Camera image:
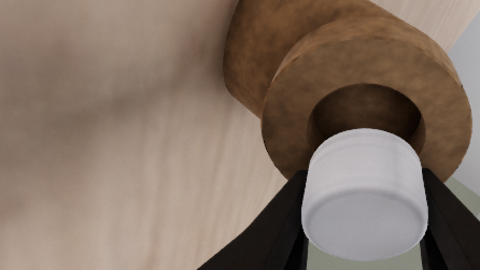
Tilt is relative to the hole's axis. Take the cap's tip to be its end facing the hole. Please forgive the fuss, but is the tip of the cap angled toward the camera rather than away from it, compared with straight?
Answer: Yes
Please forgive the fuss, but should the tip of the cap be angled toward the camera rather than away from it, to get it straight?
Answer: No
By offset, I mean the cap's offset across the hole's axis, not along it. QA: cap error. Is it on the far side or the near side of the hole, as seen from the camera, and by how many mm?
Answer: Far side, 8.9 mm
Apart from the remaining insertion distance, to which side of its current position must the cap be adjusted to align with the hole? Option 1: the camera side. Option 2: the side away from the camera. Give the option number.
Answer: 1
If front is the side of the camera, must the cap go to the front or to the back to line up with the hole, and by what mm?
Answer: To the front, 8.9 mm.
